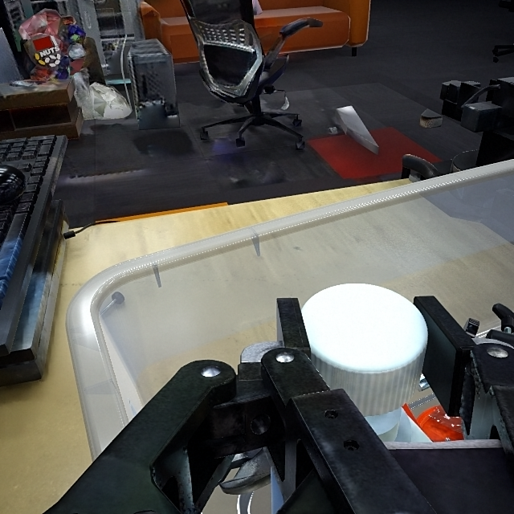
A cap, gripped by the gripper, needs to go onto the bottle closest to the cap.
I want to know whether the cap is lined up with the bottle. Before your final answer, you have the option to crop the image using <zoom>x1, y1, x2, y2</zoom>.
<zoom>240, 284, 470, 514</zoom>
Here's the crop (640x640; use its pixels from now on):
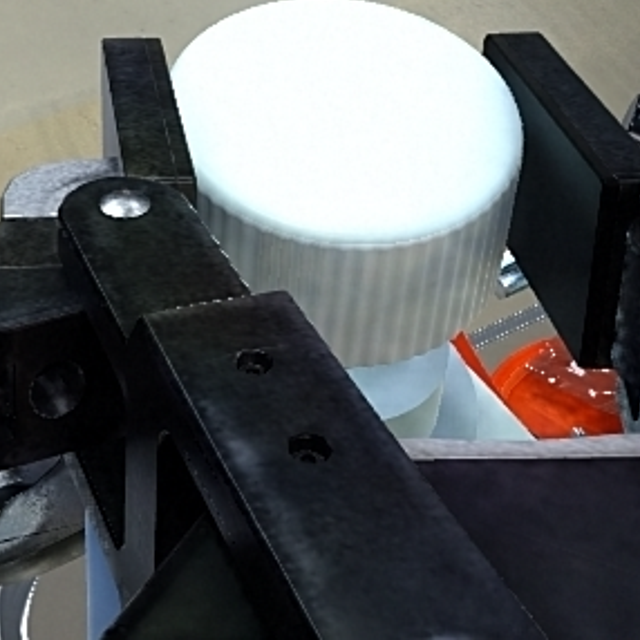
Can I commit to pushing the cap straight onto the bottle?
Not yet. Tilt the cap's rear end 3° away from the viewer, pivoting on its bottom. Move the cap 3.2 mm to the right and 4.2 mm away from the viewer. Then guide it straight on.
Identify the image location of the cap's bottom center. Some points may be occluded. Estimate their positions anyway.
(326, 227)
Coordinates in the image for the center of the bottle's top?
(339, 331)
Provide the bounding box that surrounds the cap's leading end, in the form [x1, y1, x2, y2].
[158, 110, 500, 369]
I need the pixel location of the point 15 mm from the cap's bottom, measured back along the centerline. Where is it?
(335, 138)
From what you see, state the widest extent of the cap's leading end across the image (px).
347
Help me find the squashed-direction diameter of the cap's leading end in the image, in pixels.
255
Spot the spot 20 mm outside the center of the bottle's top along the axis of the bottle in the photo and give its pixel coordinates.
(354, 223)
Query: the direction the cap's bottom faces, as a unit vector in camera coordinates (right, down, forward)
[0.05, 0.81, 0.59]
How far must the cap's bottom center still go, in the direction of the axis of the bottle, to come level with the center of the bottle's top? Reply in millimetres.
22.8 mm
